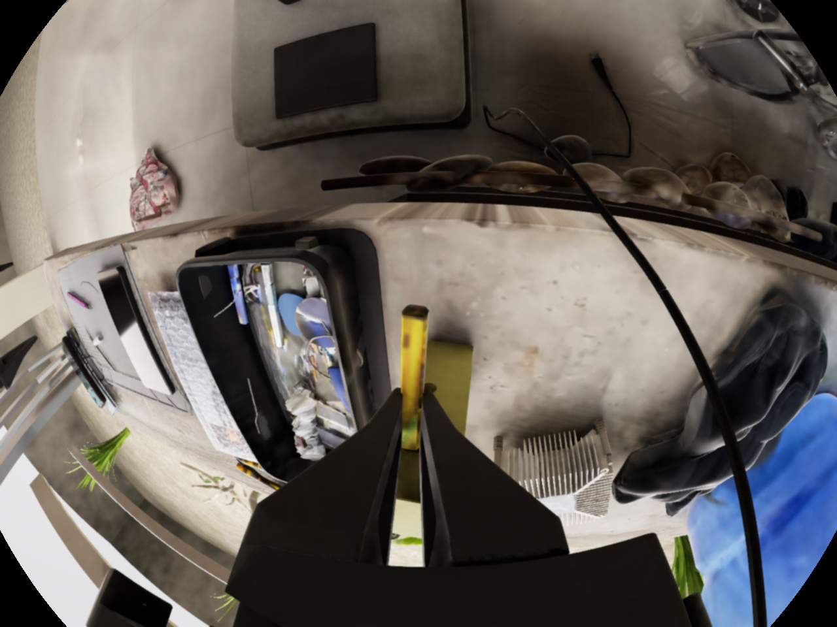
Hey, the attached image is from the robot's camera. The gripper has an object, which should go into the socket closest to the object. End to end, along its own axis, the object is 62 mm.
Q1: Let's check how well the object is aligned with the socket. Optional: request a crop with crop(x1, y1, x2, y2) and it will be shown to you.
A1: crop(370, 390, 470, 490)
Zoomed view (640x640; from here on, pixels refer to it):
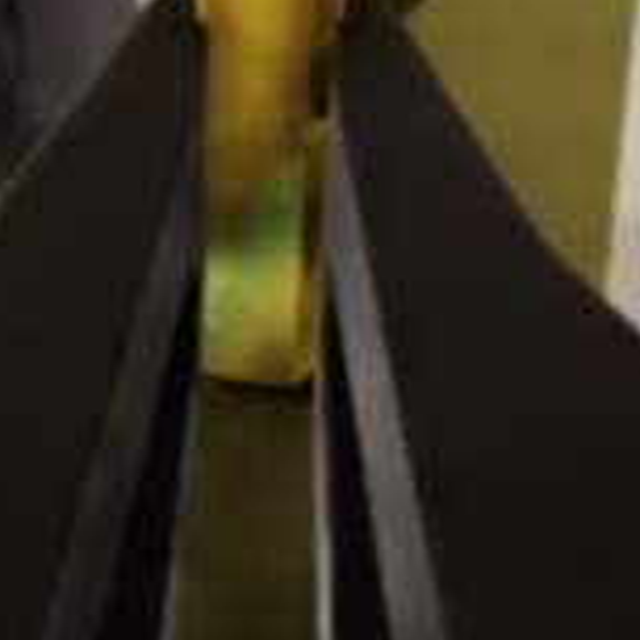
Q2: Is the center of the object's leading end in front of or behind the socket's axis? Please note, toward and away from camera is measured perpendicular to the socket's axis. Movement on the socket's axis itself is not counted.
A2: In front
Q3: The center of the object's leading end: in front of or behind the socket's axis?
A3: In front
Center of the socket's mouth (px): (282, 352)
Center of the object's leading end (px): (257, 351)
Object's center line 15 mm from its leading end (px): (263, 195)
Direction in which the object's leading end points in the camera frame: [-0.04, 0.87, 0.48]
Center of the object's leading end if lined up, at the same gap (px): (283, 333)
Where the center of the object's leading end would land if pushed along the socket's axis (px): (256, 371)
